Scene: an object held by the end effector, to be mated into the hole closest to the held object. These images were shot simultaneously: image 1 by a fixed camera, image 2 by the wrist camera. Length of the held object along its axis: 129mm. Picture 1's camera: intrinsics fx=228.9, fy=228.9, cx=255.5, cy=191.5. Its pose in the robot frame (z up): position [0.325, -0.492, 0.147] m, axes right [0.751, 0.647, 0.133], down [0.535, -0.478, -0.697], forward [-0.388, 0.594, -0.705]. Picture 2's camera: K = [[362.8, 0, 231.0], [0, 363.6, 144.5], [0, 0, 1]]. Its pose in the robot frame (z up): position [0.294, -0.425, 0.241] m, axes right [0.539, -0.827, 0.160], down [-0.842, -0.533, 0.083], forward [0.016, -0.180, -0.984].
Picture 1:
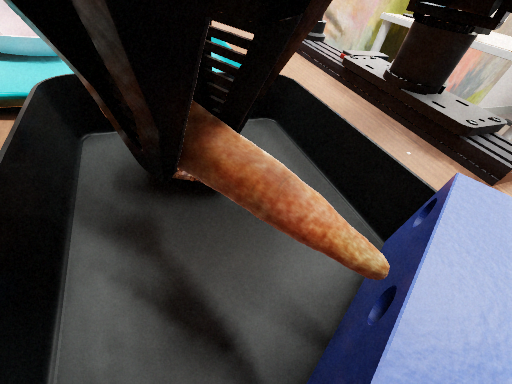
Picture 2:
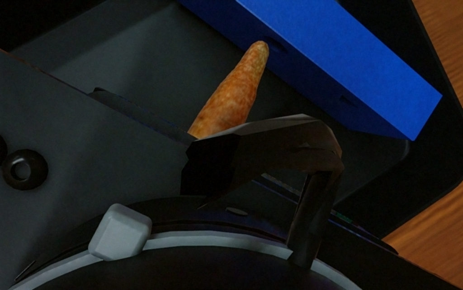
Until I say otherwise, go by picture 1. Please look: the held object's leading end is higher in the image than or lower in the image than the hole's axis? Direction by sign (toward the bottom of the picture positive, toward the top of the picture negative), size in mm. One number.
-7.9

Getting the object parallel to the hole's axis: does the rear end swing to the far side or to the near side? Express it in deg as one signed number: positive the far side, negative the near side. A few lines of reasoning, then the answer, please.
If it were straight, the object would be seen about 79° from end-on
It's seen about 72° from end-on
Its rear end leans 79 - 72 = 7° to the near side, so its leading end points to the far side
Final answer: 7
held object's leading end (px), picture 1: (387, 275)
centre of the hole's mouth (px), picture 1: (381, 304)
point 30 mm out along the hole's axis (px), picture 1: (295, 240)
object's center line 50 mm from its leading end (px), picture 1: (251, 181)
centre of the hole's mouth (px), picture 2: (274, 45)
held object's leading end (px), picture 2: (264, 41)
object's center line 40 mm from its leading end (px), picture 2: (220, 125)
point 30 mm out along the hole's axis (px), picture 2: (237, 102)
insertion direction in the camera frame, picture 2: [0.54, -0.84, 0.02]
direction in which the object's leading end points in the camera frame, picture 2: [0.46, -0.89, 0.09]
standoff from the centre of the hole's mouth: 3.2 mm
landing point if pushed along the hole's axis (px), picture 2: (268, 35)
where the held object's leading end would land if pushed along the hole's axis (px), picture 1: (398, 283)
